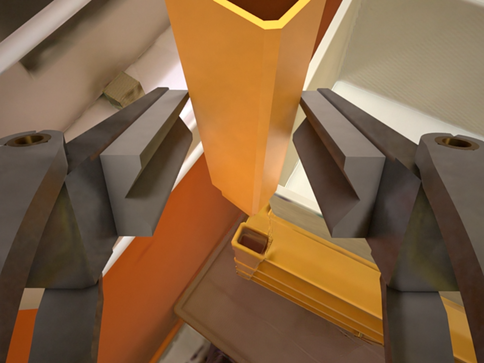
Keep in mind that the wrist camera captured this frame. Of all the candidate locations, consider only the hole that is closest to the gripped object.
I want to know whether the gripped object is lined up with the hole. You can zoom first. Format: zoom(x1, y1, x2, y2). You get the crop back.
zoom(170, 120, 370, 320)
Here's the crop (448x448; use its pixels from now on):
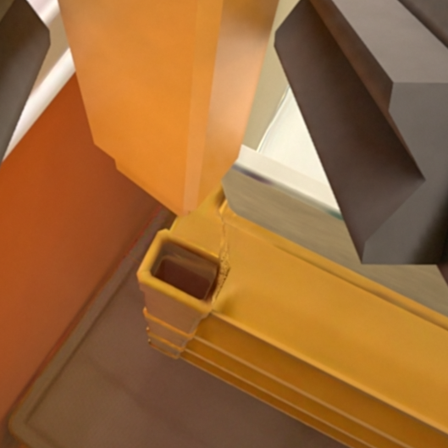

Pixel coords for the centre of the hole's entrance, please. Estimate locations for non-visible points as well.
(183, 270)

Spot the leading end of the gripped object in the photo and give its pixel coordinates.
(165, 171)

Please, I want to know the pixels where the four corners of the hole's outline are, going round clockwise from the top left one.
(165, 239), (220, 267), (203, 302), (147, 274)

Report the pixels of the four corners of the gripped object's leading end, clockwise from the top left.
(147, 124), (219, 177), (184, 220), (111, 165)

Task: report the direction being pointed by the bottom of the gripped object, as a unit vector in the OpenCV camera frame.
[0.01, 0.39, 0.92]

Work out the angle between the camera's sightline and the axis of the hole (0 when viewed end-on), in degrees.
9.3

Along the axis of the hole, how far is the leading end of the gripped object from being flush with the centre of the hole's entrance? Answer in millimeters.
Can't tell exactly from nearly end-on: roughly 106 to 138 mm. A look from the side would help.

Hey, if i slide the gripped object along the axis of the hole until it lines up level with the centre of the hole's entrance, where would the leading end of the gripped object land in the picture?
(160, 249)

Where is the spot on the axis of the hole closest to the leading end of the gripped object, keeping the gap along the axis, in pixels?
(202, 203)

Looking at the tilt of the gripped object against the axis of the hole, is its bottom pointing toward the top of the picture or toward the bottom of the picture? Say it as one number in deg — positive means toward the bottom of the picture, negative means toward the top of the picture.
2.9

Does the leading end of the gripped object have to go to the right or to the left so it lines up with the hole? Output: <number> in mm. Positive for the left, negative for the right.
-10

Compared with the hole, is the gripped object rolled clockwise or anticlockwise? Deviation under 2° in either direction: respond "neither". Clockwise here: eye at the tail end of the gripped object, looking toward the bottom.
Clockwise

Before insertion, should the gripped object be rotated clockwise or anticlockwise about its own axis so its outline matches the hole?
Anticlockwise

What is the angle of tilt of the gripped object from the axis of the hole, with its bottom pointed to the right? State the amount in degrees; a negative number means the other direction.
1.2

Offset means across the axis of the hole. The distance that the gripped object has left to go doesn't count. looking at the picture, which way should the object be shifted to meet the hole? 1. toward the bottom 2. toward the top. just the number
1
